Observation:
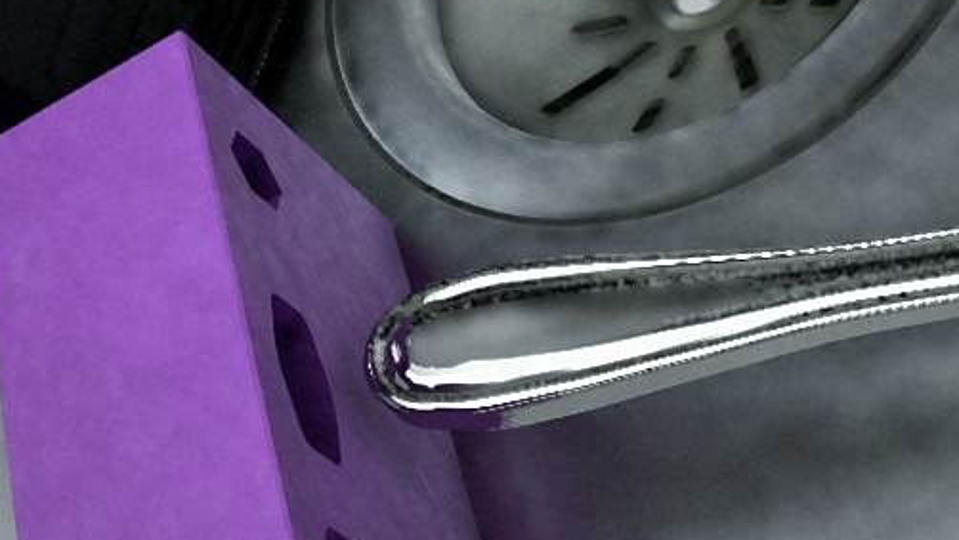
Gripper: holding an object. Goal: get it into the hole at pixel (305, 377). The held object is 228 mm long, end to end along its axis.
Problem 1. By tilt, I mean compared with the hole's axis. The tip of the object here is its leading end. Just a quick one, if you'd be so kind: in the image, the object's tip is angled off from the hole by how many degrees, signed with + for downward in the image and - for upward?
-17.5°
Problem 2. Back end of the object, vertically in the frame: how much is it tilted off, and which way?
17.5°, down
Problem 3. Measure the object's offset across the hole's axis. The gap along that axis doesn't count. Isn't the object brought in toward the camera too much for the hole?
No
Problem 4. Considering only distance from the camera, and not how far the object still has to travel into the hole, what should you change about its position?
Move it closer to the camera
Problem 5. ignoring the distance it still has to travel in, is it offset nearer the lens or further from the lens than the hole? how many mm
further from the lens, 14 mm
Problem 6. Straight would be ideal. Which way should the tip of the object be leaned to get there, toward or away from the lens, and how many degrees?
Toward the lens, 8.9°
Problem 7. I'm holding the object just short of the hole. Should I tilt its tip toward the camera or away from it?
Toward the camera.
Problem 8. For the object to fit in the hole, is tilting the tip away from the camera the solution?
No
